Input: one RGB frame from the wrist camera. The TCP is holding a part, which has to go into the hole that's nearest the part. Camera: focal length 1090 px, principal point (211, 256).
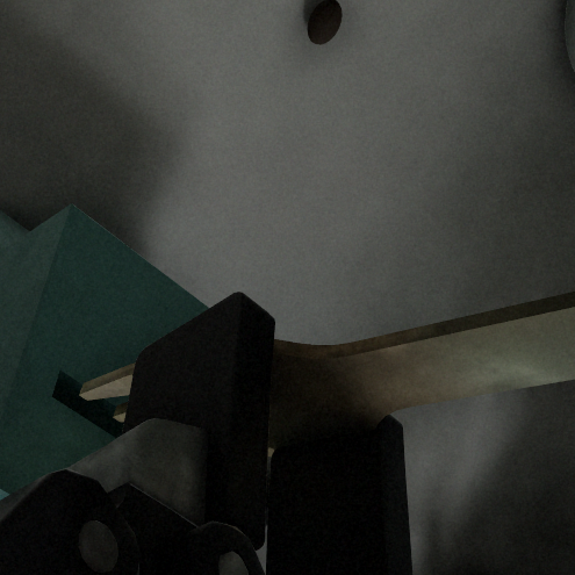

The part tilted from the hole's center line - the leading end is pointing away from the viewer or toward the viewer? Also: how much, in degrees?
7 degrees away
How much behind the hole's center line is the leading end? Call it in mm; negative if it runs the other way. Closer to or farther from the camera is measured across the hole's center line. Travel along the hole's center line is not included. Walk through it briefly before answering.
Leading end at (134, 424), hole at (125, 428)
Gap along the axis ≈ 5.0 mm
Pushed straight in, it lands at (115, 433)
Its miss has a component of 11.6 px toward the viewer
Scale that way ≈ 4.13 px/mm
Offset = 11.6 / 4.13 = 2.8 mm
Answer: -2.8
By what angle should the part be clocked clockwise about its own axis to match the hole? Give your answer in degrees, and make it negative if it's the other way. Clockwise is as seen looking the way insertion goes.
1
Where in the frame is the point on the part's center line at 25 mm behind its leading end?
(239, 403)
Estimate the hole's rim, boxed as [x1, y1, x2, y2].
[51, 369, 192, 484]
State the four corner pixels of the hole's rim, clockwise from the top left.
(60, 369), (192, 457), (188, 484), (51, 396)
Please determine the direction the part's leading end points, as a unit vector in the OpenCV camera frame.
[-0.69, 0.23, 0.69]
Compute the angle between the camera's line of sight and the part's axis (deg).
40
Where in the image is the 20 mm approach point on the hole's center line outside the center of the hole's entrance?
(206, 391)
